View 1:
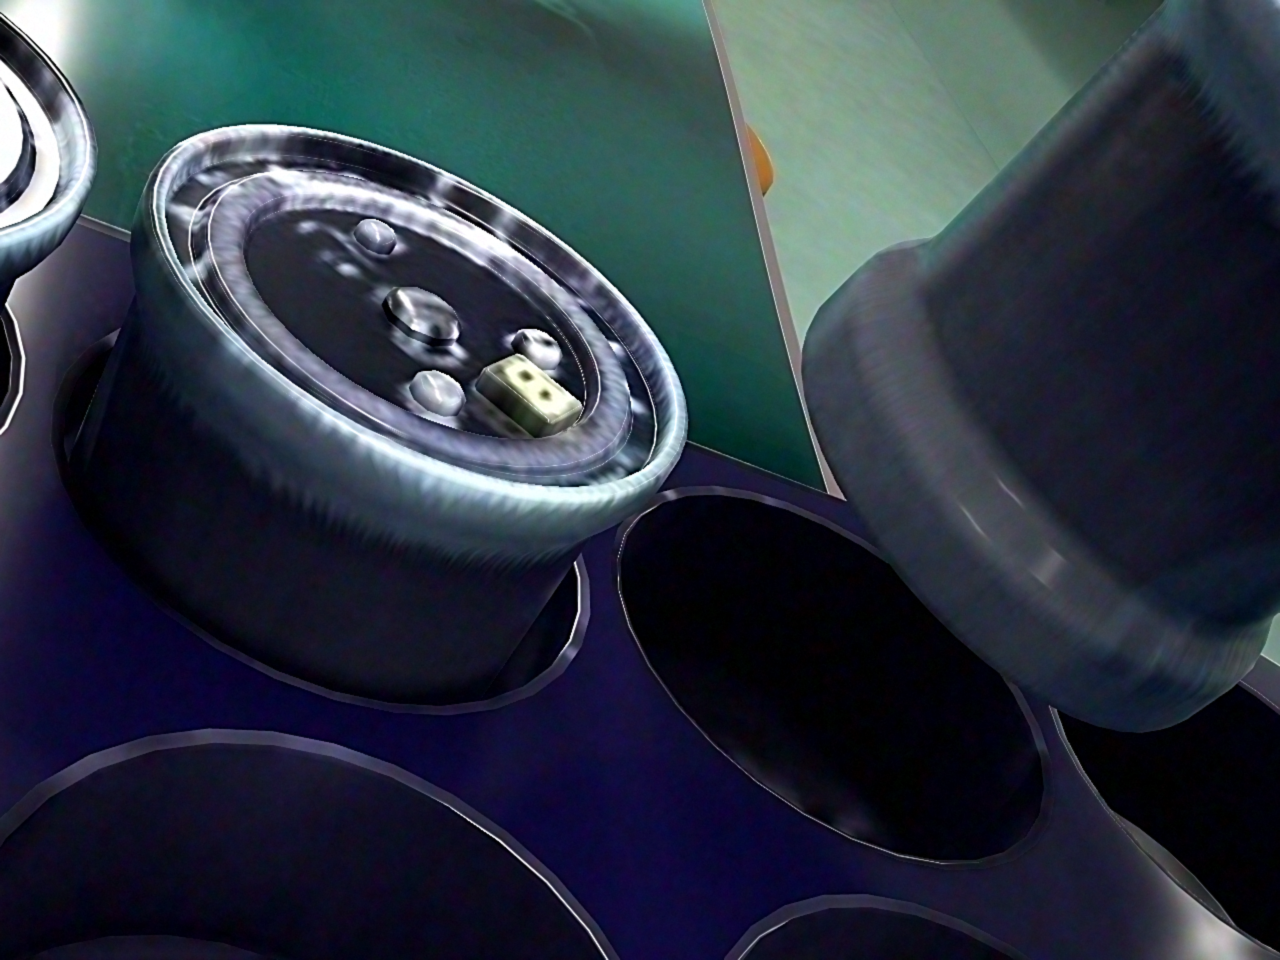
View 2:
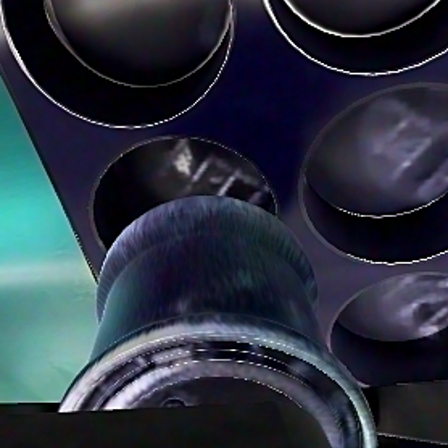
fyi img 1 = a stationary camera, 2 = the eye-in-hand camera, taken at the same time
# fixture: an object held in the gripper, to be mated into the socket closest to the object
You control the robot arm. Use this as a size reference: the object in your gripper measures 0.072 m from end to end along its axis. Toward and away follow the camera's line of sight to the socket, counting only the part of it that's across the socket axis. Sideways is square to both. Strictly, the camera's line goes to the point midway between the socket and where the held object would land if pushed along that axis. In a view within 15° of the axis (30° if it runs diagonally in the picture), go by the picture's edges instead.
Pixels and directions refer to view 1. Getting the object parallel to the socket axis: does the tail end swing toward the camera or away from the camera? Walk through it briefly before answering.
If it were straight, the object would be seen about 67° from end-on
It's seen about 64° from end-on
Its tail end leans 67 - 64 = 3° toward the camera, so its leading end points away from the camera
=> away
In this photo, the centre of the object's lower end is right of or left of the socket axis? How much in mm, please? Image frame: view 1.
5.0 mm right
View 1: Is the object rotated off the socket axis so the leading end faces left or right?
left
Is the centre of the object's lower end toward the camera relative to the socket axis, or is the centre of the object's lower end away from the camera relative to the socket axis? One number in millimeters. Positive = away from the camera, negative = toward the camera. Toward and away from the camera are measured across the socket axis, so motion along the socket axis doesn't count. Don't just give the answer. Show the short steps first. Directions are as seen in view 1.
View 1: leading end at (1006, 502), socket at (835, 663)
View 2: leading end at (206, 292), socket at (184, 222)
Let g be the gap along the axis, d the offset away from view 1's camera, and s the offset to the right in view 1
s ≈ 5.0 mm
In view 1 it looks 30.2 mm out along the axis: 0.87 g + 0.5 d - 0.01 s = 30.2
In view 2 it looks 12.8 mm across the axis (right is positive): -0.99 d + 0.14 s = 12.8
Solving: g = 41.8 mm, d = -12.2 mm
=> -12.2
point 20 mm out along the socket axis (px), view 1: (909, 566)
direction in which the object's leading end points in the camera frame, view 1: [-0.59, 0.59, 0.55]
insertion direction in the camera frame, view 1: [-0.48, 0.73, 0.48]
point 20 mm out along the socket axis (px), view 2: (177, 252)
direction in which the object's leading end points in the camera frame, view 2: [-0.03, -0.45, 0.89]
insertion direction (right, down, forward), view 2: [0.09, -0.58, 0.81]
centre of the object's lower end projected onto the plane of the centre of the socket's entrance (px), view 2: (217, 223)
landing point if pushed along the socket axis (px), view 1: (836, 719)
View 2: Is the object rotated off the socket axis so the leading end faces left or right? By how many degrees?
5° left
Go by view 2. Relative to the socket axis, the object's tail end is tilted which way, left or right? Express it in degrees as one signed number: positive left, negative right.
-5
